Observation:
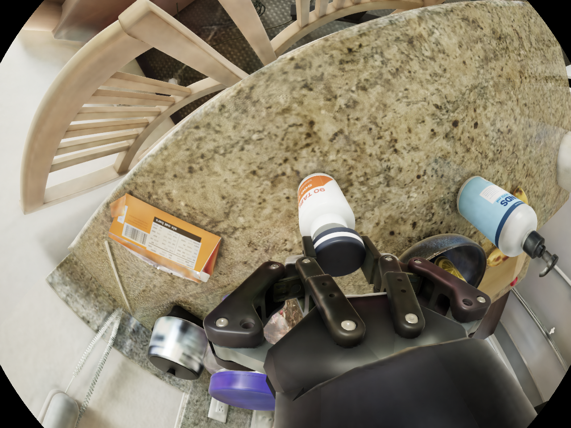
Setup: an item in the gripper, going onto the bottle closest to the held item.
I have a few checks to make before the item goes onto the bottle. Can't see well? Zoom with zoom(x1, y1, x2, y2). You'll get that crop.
zoom(270, 200, 370, 300)
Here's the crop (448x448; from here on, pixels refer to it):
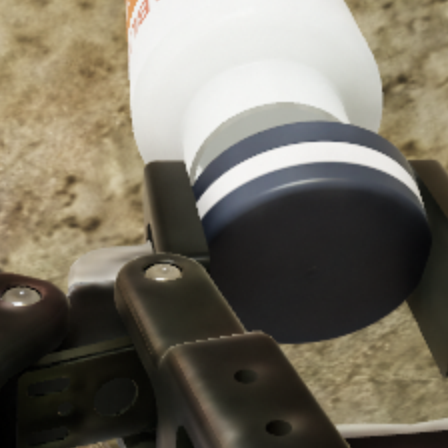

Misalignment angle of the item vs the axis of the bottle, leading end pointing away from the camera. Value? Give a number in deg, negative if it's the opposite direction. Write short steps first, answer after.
If it were straight, the item would be seen about 37° from end-on
It's seen about 47° from end-on
Its back end leans 47 - 37 = 10° away from the camera, so its leading end points towards the camera
=> -10

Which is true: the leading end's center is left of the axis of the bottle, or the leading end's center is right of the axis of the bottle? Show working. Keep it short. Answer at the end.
Leading end at [301, 208], bottle at [276, 179]
Gap along the axis ≈ 10.5 mm
Pushed straight on, it lands at [291, 174]
Its miss has a component of 15.4 px right
Scale that way ≈ 5.61 px/mm
Offset = 15.4 / 5.61 = 2.7 mm
=> Right

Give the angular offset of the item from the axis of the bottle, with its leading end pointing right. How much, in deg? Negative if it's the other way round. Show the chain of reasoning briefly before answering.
Leading end at [301, 208]
10 mm back along its center line: [309, 252]
If it were straight, that would be at [311, 244]
The difference has a component of 3.5 px left
At about 6.19 px/mm, that's 3.5 / 6.19 = 0.6 mm
Its back end leans asin(0.6 / 10) = 3° that way, so its leading end points right
=> +3

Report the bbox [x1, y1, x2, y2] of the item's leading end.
[184, 118, 415, 284]

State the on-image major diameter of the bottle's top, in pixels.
174

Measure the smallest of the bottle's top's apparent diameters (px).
142

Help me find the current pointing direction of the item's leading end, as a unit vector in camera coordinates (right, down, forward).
[0.03, -0.60, 0.80]

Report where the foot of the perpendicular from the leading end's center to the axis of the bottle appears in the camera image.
[285, 213]

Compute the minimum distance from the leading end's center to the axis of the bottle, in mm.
2.7
